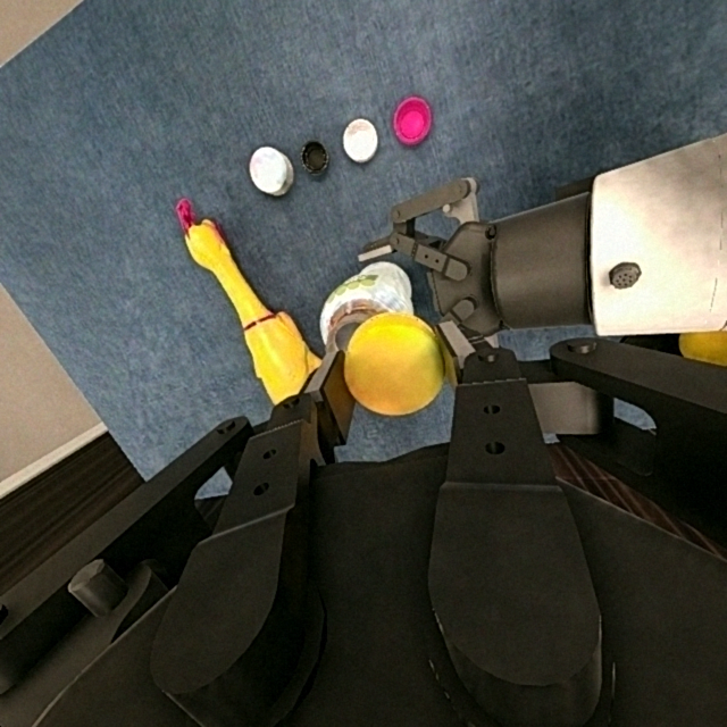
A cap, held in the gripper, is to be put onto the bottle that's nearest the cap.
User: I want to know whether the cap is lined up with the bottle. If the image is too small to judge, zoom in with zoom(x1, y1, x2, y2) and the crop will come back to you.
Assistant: zoom(310, 200, 590, 480)
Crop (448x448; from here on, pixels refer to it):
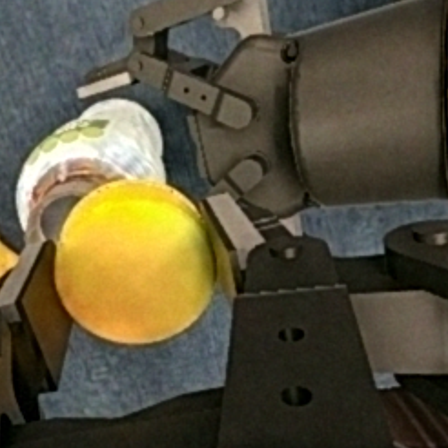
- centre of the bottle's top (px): [73, 239]
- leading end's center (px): [133, 250]
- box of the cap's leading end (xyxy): [60, 178, 207, 313]
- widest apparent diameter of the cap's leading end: 147 px
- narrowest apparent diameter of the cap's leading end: 134 px
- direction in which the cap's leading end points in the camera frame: [0.07, -0.40, 0.91]
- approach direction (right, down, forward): [0.15, -0.39, 0.91]
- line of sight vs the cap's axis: 22.6 degrees
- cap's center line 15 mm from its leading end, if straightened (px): [129, 273]
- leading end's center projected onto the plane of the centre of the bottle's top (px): [137, 220]
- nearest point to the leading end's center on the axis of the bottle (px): [56, 272]
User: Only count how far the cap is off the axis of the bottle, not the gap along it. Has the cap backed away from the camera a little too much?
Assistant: No
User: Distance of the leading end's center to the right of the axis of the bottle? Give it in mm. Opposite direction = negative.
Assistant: 17.9
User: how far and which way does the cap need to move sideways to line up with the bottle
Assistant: 17.9 mm left
